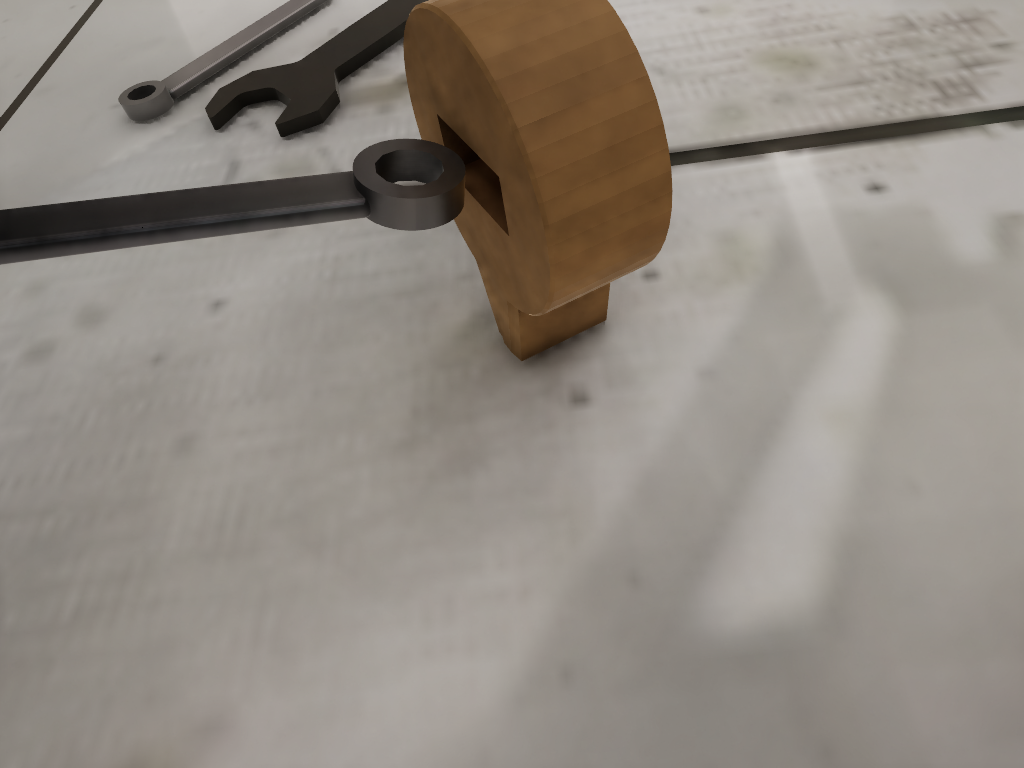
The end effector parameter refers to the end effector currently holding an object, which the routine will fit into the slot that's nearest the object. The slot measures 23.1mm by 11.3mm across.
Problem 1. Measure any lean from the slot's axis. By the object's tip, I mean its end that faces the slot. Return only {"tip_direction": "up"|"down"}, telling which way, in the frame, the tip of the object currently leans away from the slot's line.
{"tip_direction": "down"}
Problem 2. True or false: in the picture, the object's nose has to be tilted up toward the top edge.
True
